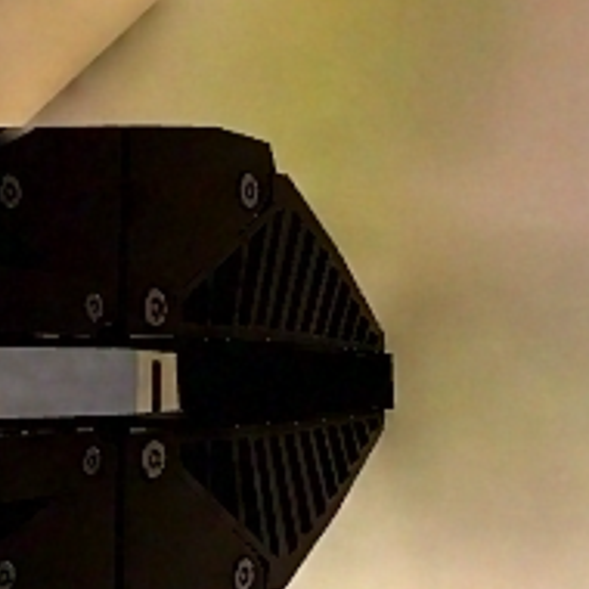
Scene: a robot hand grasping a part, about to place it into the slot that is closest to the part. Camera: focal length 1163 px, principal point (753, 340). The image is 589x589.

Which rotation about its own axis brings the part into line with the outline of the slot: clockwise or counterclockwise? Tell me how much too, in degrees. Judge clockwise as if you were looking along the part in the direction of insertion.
Clockwise, 11°
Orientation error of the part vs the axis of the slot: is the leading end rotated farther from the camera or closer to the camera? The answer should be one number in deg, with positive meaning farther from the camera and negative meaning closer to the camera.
1
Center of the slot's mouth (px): (156, 396)
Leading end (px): (178, 381)
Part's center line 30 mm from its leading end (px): (347, 381)
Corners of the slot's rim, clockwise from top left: (153, 365), (160, 365), (159, 426), (152, 426)
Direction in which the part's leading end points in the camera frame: [-1.00, 0.00, -0.01]
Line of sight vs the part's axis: 64°
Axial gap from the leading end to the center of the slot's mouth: 5 mm
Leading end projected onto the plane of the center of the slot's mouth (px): (149, 381)
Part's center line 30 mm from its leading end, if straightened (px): (348, 377)
